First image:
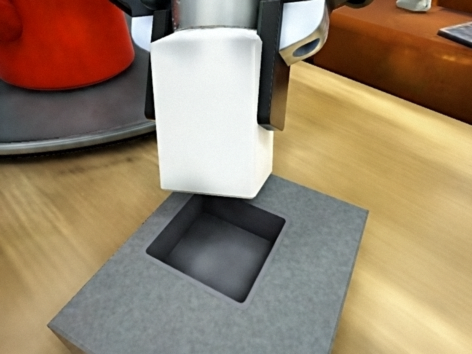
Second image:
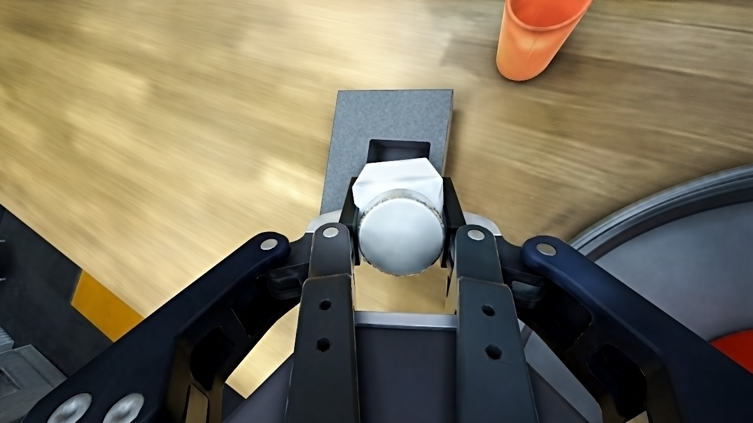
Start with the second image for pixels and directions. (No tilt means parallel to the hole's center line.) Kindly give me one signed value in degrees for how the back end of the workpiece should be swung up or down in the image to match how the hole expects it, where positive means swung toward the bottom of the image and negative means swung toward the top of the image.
-24.1°

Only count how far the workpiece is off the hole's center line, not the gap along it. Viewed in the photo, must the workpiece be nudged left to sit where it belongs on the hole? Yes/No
Yes

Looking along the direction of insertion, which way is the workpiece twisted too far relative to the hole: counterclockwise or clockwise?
counterclockwise

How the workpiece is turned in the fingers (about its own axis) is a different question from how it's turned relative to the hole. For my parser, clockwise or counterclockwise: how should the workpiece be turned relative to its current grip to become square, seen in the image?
clockwise

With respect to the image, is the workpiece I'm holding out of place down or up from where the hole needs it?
down

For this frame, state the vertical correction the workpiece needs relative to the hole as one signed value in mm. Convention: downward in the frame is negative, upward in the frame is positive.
+14.5 mm

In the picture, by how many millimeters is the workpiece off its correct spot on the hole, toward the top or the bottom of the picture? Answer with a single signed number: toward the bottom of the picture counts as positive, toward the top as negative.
+14.5 mm

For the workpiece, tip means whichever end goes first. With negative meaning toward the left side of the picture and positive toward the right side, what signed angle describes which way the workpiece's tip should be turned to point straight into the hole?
+11.2°

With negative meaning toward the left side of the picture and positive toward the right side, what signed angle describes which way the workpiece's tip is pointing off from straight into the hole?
-11.2°

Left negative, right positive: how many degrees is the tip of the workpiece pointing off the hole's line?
-11.2°
